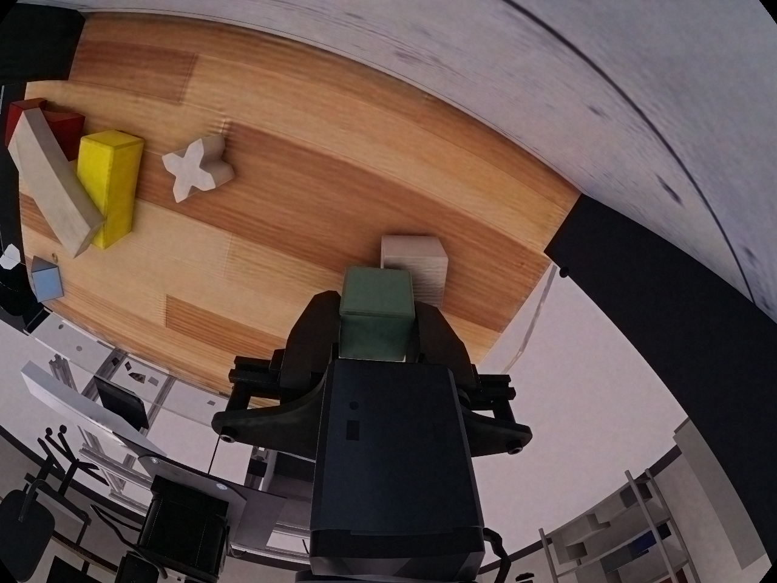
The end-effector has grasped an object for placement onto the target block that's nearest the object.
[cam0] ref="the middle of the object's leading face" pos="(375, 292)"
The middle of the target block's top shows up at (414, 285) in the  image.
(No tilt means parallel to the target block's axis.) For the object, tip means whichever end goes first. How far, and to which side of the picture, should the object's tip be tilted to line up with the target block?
3° to the left
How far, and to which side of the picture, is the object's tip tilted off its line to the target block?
3° to the right
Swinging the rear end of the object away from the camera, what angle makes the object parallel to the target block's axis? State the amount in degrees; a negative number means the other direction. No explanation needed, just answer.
-11
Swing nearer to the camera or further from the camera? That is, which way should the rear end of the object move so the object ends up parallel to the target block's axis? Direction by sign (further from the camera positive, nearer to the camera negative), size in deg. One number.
-11
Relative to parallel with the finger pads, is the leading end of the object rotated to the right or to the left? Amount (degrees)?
0°
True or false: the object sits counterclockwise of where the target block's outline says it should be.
False.
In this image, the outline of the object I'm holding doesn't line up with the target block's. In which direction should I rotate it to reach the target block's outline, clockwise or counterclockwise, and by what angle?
Counterclockwise, 4°.
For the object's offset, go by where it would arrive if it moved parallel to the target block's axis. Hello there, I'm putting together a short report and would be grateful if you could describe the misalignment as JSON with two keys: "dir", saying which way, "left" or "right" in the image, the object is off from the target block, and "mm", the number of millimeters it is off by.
{"dir": "left", "mm": 18.6}
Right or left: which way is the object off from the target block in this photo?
It's off to the left.
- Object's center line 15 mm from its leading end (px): (375, 315)
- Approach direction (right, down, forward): [-0.05, -0.51, 0.86]
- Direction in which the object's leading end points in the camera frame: [-0.02, -0.67, 0.75]
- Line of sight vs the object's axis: 42°
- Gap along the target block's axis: 3.1 mm
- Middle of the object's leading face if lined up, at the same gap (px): (415, 288)
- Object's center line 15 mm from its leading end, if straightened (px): (376, 309)
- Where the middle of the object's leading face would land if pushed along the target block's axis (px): (375, 288)
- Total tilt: 11°
